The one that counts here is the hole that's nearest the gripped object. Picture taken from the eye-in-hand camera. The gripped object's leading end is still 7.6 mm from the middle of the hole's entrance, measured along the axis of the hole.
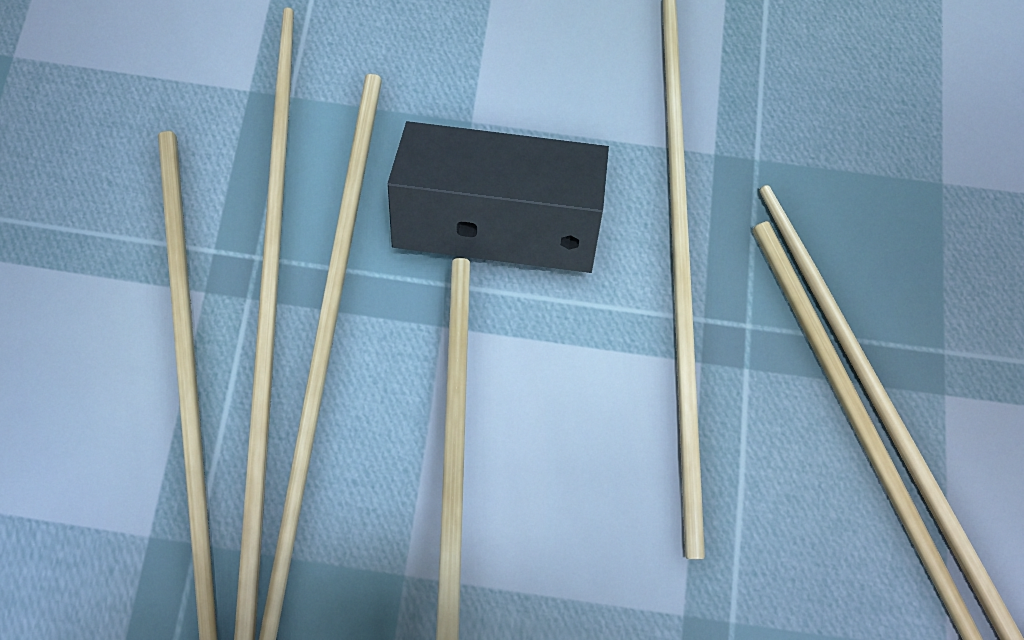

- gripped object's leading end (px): [461, 263]
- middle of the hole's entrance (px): [466, 229]
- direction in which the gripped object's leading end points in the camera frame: [-0.01, -0.77, 0.63]
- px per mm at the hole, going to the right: 3.5
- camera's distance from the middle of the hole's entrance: 27.4 cm
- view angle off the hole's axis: 46°
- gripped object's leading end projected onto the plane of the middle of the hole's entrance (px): [465, 244]

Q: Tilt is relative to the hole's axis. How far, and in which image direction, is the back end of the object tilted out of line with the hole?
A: 7° to the right

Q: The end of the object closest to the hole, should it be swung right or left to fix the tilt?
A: It should be swung right.

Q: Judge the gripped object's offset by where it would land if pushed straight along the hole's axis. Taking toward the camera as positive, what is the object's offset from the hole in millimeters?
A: -6.3 mm

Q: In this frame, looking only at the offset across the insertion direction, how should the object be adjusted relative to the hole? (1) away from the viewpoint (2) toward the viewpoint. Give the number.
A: 2

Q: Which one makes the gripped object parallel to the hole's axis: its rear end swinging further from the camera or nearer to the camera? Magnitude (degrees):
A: further, 1°
